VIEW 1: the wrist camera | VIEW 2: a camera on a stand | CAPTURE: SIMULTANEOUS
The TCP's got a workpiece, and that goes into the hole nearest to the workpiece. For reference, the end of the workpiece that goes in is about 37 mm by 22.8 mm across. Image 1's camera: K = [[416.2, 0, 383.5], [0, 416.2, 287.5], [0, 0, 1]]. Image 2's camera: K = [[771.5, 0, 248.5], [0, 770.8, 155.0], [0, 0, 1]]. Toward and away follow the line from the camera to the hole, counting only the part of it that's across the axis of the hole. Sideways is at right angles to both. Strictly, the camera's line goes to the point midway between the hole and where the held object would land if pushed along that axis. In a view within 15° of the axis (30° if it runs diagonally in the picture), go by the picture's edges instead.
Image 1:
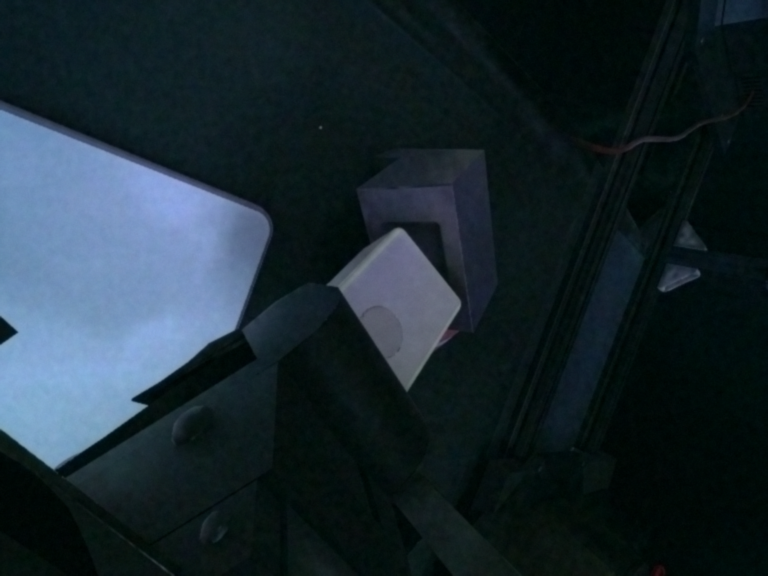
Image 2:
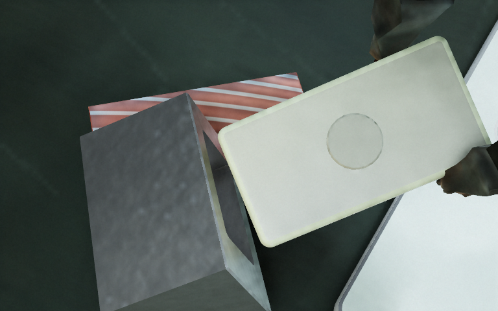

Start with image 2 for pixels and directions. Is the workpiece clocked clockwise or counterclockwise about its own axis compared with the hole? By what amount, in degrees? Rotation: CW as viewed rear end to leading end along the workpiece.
29° counterclockwise

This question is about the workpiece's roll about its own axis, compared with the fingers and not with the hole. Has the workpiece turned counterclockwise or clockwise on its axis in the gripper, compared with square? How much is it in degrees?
13° counterclockwise

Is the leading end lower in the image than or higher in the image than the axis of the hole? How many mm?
0.3 mm higher

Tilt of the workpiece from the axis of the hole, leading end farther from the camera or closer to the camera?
closer

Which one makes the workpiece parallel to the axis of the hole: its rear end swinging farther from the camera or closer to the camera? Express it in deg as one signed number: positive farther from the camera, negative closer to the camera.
-8
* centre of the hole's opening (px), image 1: (417, 268)
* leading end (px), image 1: (414, 273)
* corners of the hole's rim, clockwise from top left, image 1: (379, 222), (439, 221), (454, 311), (400, 306)
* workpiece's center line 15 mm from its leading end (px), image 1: (393, 298)
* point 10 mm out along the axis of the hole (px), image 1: (406, 281)
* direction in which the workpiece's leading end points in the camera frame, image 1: [0.53, -0.59, 0.60]
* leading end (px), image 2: (240, 191)
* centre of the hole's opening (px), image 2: (228, 197)
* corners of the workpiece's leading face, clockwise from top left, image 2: (214, 131), (221, 140), (263, 246), (261, 248)
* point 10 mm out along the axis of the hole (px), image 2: (259, 185)
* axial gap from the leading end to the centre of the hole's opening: 4.0 mm
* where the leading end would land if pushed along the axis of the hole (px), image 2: (227, 196)
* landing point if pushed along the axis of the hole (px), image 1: (418, 268)

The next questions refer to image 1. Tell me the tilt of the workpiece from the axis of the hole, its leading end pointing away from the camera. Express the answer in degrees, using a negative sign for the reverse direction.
-8

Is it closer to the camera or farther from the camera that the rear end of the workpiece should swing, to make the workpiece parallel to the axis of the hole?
closer
